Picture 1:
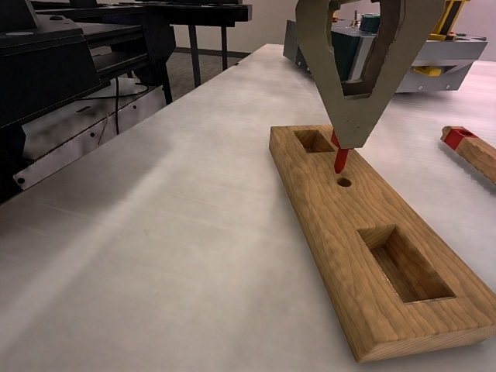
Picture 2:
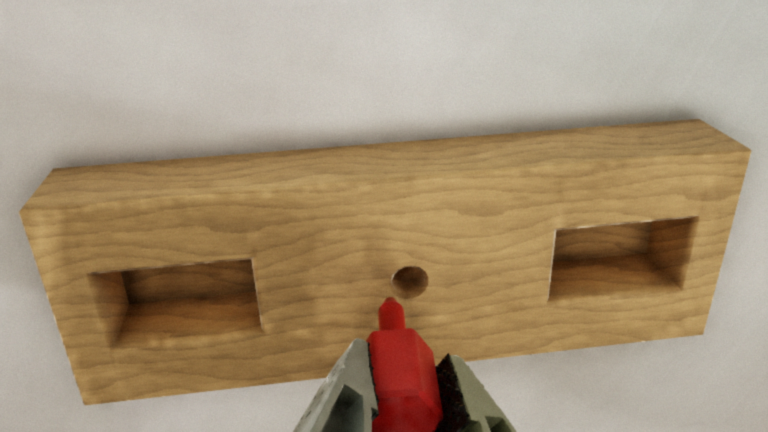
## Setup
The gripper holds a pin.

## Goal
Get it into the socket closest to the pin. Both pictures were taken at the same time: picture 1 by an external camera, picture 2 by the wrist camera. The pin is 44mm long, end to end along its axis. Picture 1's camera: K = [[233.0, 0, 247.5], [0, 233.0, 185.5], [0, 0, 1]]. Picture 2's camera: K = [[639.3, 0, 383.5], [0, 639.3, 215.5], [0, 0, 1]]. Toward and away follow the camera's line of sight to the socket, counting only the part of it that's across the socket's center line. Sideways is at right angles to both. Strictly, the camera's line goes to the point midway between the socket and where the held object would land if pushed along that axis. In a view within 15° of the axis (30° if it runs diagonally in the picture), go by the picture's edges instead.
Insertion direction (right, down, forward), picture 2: [-0.13, -0.47, 0.87]
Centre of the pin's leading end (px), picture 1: [337, 173]
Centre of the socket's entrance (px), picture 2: [409, 282]
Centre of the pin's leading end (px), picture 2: [390, 301]
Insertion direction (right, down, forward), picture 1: [-0.03, 0.78, 0.63]
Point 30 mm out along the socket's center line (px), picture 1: [357, 144]
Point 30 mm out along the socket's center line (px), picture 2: [430, 353]
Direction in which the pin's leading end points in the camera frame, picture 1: [-0.01, 0.83, 0.55]

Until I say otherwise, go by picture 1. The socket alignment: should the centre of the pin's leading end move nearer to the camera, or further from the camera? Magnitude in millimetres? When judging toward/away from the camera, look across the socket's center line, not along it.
3.2 mm nearer

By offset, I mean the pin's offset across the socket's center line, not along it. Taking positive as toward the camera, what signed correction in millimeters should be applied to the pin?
+3.2 mm

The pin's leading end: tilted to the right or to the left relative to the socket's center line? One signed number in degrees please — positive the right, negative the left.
3

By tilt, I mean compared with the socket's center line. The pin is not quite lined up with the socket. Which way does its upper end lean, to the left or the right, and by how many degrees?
To the left, 3°
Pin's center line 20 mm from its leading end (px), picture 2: [394, 349]
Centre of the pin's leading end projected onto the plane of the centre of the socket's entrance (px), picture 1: [336, 177]

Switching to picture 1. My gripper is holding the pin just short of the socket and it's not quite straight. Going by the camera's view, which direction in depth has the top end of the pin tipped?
Away from the camera

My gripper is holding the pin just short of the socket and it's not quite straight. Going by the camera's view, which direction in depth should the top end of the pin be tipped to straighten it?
Toward the camera
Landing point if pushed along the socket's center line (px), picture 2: [388, 293]
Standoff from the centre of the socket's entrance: 3.9 mm
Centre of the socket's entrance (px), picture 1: [343, 182]
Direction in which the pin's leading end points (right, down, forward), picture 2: [-0.04, -0.47, 0.88]
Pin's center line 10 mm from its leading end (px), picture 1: [340, 160]
